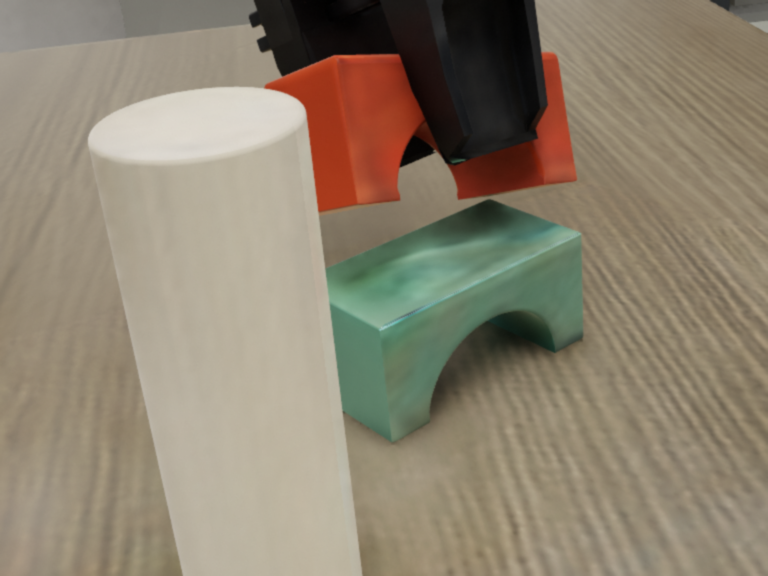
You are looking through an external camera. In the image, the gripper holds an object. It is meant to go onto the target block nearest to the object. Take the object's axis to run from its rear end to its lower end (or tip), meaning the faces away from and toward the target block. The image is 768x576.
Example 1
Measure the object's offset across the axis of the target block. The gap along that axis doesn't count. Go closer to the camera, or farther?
Closer.
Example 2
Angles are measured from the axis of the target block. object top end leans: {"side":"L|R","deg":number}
{"side":"L","deg":4}
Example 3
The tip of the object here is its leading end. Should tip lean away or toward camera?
away
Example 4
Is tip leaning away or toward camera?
toward
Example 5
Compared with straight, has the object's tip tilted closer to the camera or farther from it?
Closer to the camera.
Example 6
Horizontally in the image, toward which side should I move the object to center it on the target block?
The right.
